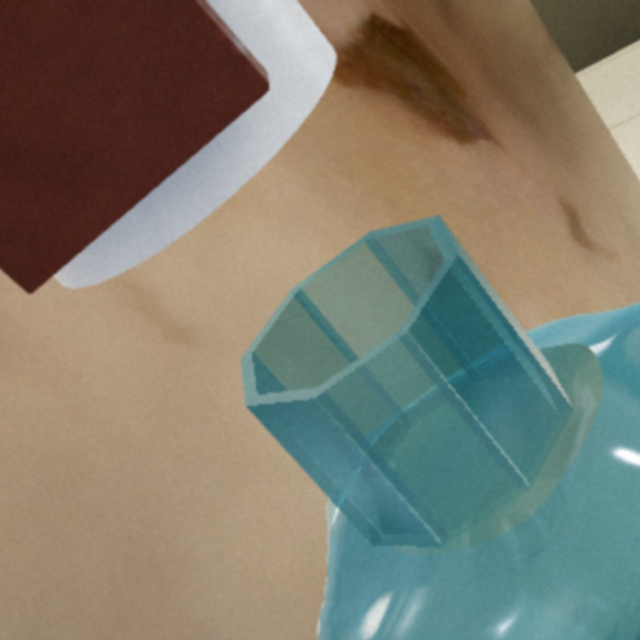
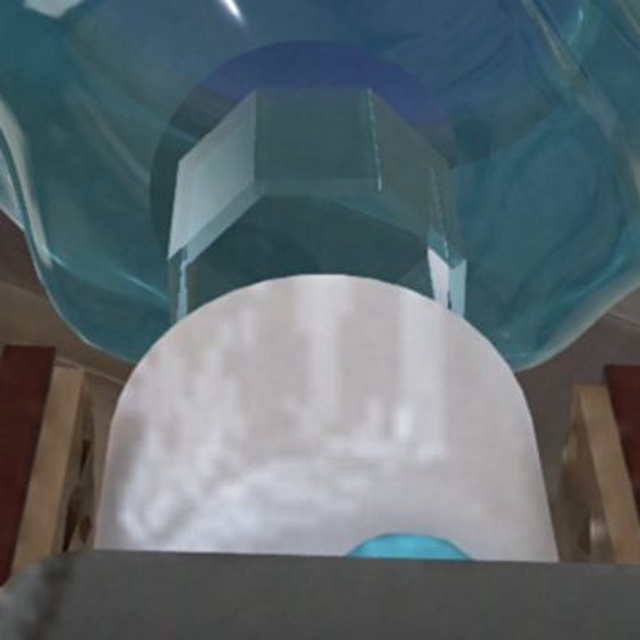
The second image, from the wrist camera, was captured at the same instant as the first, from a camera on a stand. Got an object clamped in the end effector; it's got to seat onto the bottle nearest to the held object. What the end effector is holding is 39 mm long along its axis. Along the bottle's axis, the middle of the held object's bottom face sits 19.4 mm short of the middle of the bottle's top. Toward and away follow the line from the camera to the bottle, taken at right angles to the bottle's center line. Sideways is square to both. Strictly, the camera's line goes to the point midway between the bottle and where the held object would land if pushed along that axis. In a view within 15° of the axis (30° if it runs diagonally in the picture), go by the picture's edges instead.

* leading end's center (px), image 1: (192, 162)
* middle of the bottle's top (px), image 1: (343, 309)
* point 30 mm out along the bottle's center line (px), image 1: (131, 49)
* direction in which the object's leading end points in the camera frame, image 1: [0.58, 0.66, 0.47]
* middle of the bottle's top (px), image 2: (316, 314)
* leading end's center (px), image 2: (322, 464)
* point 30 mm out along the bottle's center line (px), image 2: (325, 521)
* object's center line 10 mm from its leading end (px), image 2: (324, 544)
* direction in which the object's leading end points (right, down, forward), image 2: [-0.02, -0.47, 0.88]
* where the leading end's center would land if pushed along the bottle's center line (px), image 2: (317, 337)
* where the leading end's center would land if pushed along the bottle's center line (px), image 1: (325, 322)
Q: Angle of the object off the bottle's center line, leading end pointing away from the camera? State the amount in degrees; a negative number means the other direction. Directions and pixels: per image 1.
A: -0.5
